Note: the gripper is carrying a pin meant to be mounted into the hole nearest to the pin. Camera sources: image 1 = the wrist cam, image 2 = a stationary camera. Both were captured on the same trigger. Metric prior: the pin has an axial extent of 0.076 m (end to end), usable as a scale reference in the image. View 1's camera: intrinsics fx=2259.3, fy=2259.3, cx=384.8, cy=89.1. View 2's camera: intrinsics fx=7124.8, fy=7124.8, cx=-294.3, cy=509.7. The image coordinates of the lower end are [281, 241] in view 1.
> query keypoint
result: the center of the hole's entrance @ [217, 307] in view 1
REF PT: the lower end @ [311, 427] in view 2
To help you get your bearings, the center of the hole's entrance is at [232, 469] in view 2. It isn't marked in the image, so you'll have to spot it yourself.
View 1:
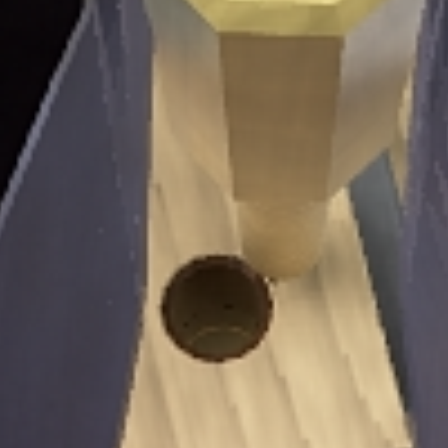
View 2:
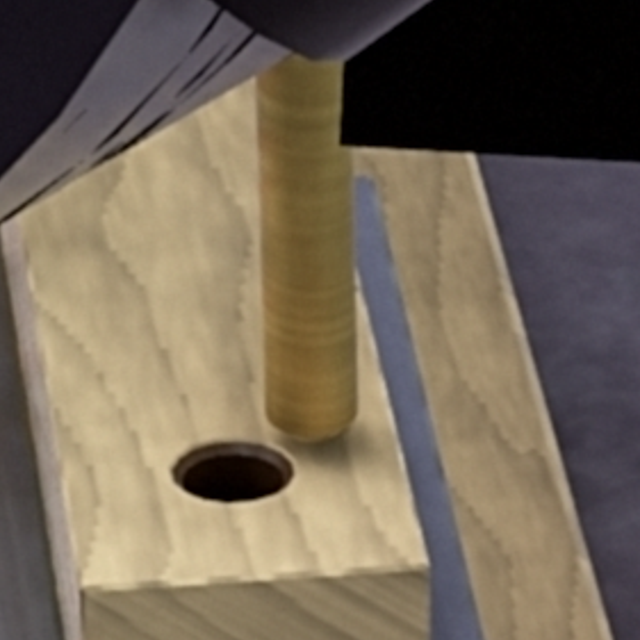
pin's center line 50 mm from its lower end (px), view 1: [284, 58]
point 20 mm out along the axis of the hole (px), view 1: [209, 224]
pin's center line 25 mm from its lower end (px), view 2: [304, 101]
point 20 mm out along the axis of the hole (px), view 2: [228, 193]
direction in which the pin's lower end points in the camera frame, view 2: [0.07, 0.80, 0.60]
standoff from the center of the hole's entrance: 0.8 mm
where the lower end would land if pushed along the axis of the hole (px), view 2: [312, 437]
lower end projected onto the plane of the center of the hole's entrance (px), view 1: [281, 244]
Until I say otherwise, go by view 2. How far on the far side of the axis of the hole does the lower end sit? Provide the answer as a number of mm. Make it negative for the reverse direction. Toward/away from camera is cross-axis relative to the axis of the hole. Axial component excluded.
4.0
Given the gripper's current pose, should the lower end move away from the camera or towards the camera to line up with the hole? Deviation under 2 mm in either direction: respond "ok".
towards
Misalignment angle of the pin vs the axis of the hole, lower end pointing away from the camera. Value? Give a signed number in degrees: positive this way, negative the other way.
6
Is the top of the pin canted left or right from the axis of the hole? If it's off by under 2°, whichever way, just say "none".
none
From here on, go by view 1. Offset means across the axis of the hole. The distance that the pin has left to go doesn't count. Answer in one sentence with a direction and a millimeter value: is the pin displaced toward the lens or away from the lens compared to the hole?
It is displaced 4.4 mm away from the lens.
